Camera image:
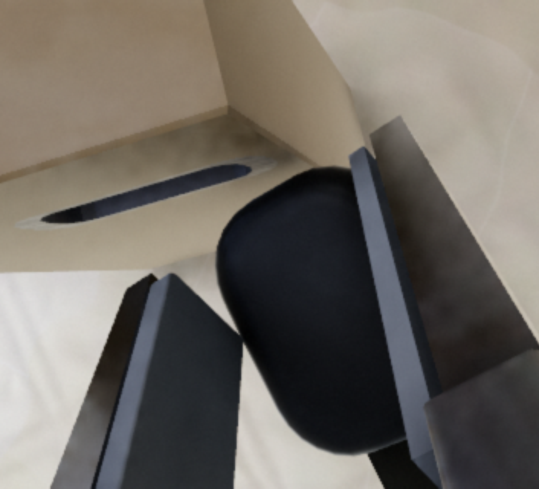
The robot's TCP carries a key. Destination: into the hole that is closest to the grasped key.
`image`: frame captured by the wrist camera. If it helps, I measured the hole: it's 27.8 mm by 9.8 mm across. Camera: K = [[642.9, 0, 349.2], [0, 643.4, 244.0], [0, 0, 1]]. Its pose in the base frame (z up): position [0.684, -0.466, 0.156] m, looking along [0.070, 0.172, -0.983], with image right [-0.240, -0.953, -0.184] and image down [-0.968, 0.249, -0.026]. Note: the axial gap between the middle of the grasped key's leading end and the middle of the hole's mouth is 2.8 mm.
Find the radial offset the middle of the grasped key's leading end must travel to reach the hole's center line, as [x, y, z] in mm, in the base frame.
[0.0, 16.0, 3.9]
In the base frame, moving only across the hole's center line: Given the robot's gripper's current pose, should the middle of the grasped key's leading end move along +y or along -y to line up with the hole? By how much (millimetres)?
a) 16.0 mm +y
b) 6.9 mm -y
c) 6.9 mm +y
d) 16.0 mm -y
a
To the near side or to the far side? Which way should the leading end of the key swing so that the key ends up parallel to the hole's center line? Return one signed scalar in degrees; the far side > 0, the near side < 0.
0
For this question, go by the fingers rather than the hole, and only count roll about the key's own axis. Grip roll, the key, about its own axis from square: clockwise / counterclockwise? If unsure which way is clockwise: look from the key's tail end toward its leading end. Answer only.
Counterclockwise
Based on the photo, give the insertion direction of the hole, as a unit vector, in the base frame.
[1.00, 0.00, 0.00]
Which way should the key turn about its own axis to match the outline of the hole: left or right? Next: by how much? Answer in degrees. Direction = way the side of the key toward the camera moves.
Right, 10°
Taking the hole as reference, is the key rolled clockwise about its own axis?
No
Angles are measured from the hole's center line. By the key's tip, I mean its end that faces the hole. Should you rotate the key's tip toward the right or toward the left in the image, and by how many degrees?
Toward the right, 13°
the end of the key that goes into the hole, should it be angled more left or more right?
right
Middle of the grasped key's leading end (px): (277, 186)
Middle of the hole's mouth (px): (147, 195)
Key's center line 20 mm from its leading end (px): (346, 325)
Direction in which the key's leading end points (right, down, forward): [-0.45, -0.89, 0.02]
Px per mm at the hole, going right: 8.1
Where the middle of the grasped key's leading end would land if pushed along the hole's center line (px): (272, 166)
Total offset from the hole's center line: 16.4 mm
